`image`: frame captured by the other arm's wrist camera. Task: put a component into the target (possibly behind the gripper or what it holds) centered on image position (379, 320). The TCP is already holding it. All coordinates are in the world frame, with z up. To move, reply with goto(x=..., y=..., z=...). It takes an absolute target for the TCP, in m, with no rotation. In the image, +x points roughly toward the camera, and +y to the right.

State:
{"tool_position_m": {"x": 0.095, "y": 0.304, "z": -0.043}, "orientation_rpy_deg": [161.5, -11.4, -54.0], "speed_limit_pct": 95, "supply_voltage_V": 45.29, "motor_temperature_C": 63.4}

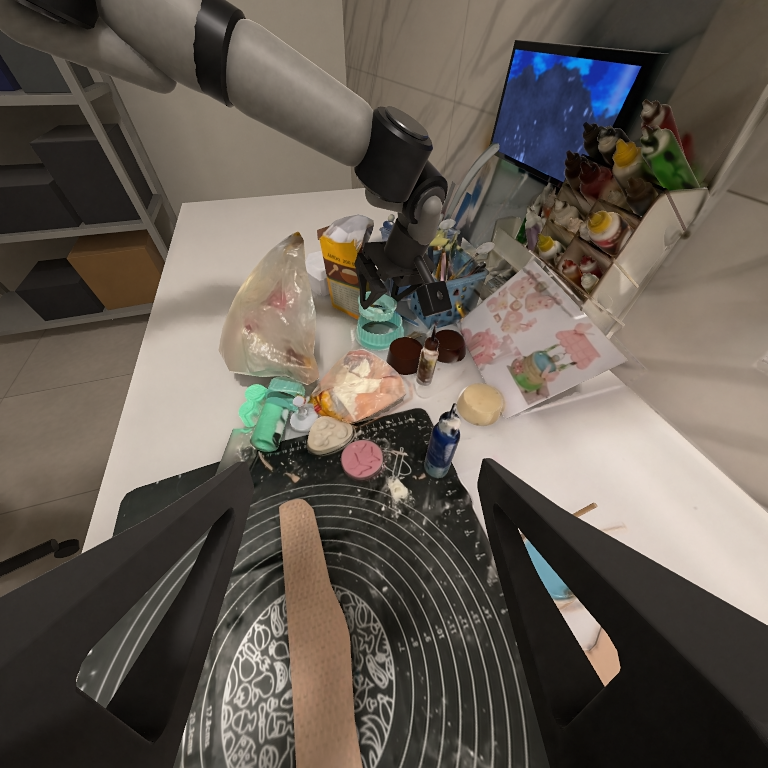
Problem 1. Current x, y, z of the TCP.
{"x": 0.095, "y": 0.304, "z": -0.043}
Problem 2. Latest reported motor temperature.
63.4 C
